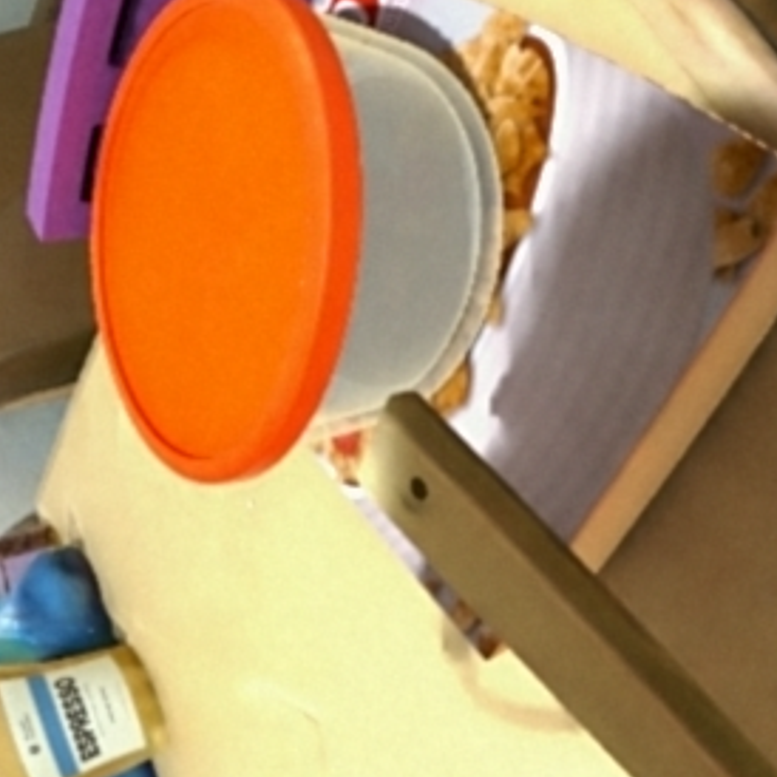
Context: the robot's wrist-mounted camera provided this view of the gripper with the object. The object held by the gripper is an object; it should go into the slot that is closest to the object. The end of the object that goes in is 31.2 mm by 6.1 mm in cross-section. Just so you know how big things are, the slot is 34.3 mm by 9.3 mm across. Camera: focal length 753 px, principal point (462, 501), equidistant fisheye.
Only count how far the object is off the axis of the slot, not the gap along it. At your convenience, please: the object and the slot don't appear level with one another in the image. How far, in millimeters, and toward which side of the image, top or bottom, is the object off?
Toward the top, 11.4 mm

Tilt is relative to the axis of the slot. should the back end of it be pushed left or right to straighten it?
left

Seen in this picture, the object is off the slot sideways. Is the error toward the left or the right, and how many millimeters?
Toward the right, 14.1 mm

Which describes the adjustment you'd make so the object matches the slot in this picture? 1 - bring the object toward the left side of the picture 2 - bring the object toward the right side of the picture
1

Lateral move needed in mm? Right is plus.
-14.1 mm
